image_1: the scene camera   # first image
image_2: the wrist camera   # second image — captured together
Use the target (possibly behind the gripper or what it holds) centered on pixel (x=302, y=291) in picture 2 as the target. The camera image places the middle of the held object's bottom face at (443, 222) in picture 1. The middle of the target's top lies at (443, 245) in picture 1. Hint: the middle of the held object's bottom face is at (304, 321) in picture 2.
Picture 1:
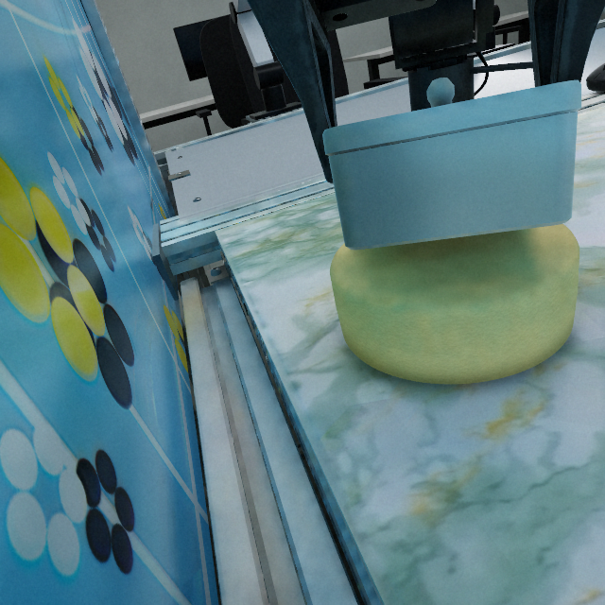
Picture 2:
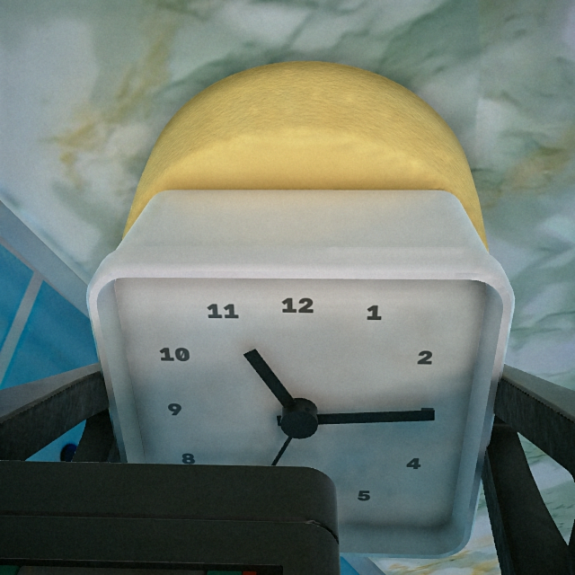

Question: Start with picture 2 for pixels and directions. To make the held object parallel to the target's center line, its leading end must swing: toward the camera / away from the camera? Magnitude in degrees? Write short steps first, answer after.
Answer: If it were straight, the held object would be seen about 48° from end-on
It's seen about 34° from end-on
Its tail end leans 48 - 34 = 14° toward the camera, so its leading end points away from the camera
So: toward, 14°
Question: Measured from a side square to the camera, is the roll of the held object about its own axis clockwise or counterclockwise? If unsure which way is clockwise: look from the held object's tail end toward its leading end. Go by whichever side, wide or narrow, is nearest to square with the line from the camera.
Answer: counterclockwise
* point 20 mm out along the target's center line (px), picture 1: (439, 201)
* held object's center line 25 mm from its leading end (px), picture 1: (439, 161)
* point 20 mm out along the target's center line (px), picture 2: (299, 346)
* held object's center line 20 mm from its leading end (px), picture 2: (301, 367)
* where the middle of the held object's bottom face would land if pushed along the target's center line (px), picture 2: (305, 293)
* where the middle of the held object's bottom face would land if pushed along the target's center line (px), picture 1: (445, 245)
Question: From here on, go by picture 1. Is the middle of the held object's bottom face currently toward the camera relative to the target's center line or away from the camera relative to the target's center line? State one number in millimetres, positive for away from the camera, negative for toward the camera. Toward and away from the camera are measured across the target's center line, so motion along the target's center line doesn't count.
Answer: -0.8
